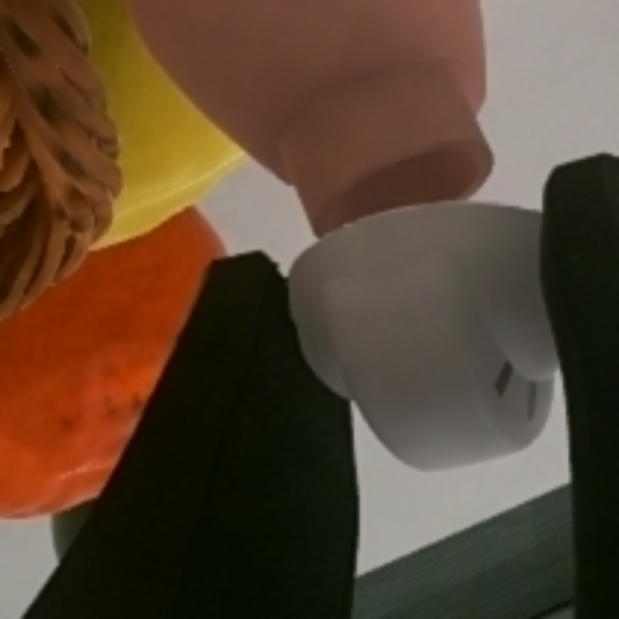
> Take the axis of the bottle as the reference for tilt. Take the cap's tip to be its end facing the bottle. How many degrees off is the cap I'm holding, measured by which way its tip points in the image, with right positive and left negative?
15.8°
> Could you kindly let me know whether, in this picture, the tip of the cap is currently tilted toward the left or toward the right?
The tip is tilted toward the right.
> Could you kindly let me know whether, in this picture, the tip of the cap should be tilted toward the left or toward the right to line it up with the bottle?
The tip should be tilted toward the left.
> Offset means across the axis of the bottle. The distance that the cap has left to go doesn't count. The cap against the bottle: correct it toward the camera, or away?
toward the camera
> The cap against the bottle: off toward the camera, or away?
away
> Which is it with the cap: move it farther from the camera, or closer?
Move it closer to the camera, 1.7 mm.
